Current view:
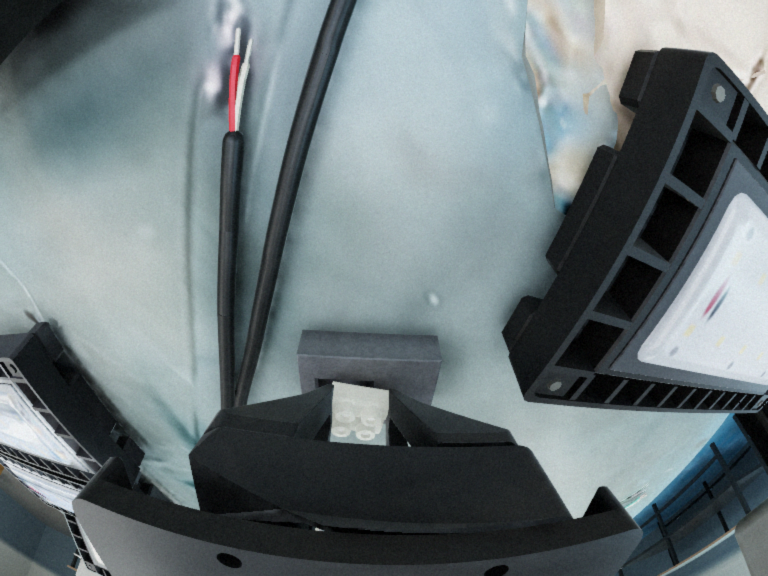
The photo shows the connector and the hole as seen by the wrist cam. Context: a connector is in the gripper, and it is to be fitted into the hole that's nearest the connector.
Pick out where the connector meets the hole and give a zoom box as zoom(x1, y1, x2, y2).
zoom(290, 300, 440, 450)
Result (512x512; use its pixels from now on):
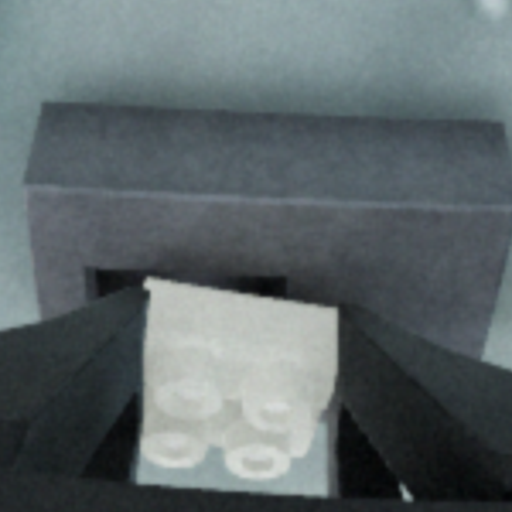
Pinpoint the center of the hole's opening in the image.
[187, 332]
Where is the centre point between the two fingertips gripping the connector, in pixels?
[240, 342]
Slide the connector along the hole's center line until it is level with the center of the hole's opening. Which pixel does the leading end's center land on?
[228, 332]
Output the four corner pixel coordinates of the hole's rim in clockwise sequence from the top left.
[83, 266], [291, 277], [281, 389], [93, 379]
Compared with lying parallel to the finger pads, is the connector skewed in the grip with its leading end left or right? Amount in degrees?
Left, 0.7 degrees
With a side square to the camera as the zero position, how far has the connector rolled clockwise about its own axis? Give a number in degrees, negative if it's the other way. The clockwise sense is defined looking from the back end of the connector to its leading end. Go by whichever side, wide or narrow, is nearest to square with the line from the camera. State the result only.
9.8
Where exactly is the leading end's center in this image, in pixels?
[228, 338]
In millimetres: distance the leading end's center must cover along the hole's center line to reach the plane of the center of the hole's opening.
1.0 mm
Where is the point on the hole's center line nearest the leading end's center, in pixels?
[186, 338]
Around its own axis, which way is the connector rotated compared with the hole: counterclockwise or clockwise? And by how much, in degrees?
Clockwise, 10.3 degrees
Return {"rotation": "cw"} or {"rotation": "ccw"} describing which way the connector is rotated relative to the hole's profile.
{"rotation": "cw"}
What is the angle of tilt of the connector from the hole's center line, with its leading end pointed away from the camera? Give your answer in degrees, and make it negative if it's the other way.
-0.8
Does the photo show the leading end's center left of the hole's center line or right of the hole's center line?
Right
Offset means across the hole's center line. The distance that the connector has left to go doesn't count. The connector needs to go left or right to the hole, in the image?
Left
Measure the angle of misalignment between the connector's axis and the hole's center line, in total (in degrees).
0.8 degrees
